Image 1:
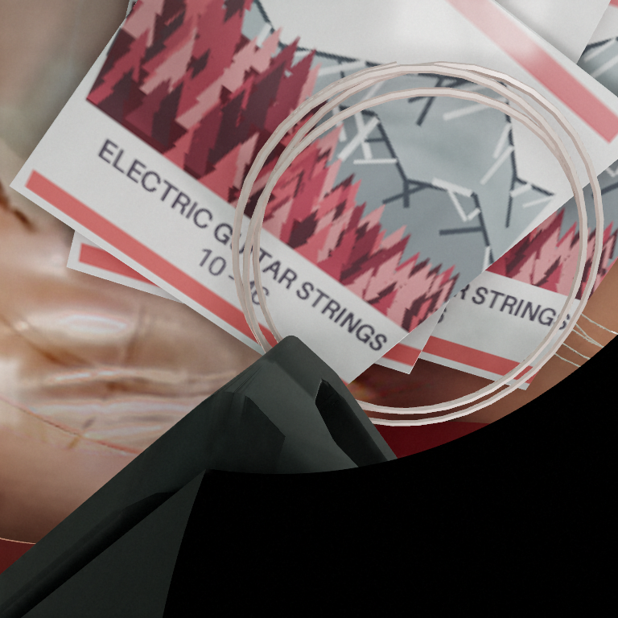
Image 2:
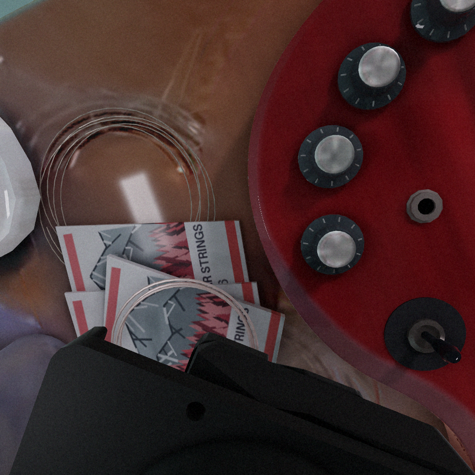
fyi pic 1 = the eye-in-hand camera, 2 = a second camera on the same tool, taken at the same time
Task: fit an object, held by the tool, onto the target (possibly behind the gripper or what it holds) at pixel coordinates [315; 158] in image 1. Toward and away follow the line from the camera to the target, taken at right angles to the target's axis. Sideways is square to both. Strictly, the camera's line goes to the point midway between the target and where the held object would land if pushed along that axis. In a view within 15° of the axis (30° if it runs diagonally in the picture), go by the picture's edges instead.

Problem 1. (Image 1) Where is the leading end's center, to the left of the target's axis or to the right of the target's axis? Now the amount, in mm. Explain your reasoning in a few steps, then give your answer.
Leading end at (413, 257), target at (315, 158)
Gap along the axis ≈ 25.4 mm
Pushed straight on, it lands at (397, 231)
Its miss has a component of 84.0 px to the right
Scale that way ≈ 4.28 px/mm
Offset = 84.0 / 4.28 = 19.6 mm
So: right, 19.6 mm
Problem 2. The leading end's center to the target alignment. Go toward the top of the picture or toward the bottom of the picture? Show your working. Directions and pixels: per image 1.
Leading end at (413, 257), target at (315, 158)
Gap along the axis ≈ 25.4 mm
Pushed straight on, it lands at (397, 231)
Its miss has a component of 71.9 px toward the bottom of the picture
Scale that way ≈ 4.34 px/mm
Offset = 71.9 / 4.34 = 16.6 mm
So: up
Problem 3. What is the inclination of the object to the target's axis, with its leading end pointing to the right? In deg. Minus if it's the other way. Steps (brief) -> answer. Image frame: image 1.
Leading end at (413, 257)
10 mm back along its center line: (423, 272)
If it were straight, that would be at (421, 271)
The difference has a component of 1.4 px to the right
At about 5.87 px/mm, that's 1.4 / 5.87 = 0.2 mm
Its rear end leans asin(0.2 / 10) = 1° that way, so its leading end points to the left
So: -1
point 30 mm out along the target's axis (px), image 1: (309, 169)
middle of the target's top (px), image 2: (182, 369)
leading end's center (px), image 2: (182, 349)
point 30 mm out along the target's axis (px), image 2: (168, 402)
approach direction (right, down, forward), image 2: [0.08, -0.18, 0.98]
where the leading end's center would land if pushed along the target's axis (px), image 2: (192, 327)
